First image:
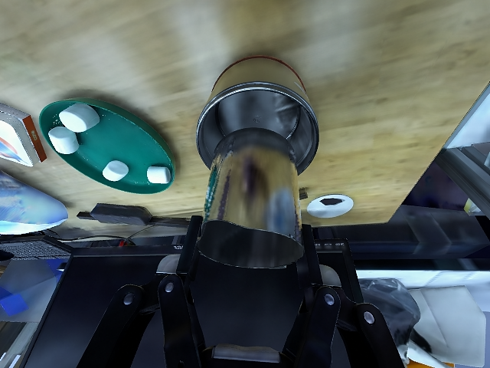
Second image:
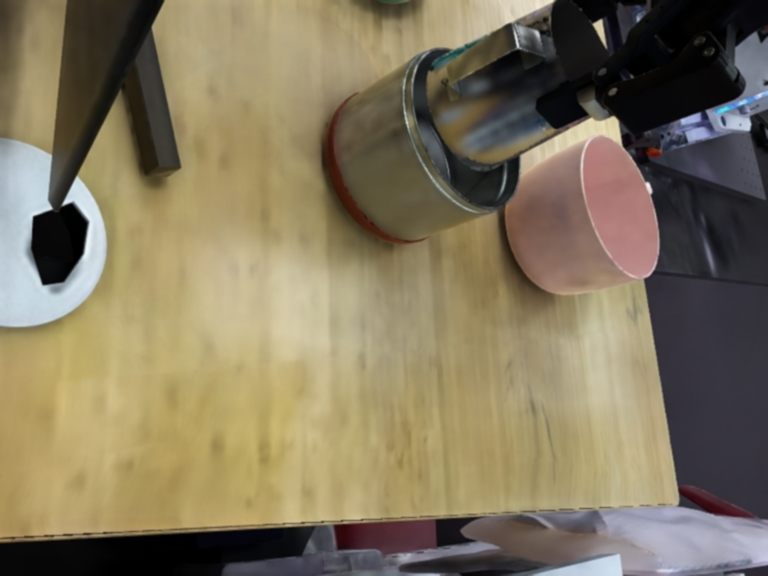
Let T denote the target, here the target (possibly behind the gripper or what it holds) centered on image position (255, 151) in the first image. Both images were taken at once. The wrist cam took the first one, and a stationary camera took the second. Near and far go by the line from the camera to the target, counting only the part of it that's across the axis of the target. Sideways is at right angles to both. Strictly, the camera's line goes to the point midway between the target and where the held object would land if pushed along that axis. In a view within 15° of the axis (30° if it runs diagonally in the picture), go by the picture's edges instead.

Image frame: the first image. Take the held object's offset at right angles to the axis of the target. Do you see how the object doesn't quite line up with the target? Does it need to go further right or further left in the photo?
It needs to go further right.

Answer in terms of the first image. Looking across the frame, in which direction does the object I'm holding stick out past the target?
To the left.

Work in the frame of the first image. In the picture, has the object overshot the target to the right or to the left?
It has overshot to the left.

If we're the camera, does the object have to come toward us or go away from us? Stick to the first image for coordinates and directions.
toward us

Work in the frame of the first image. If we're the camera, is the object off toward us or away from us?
away from us
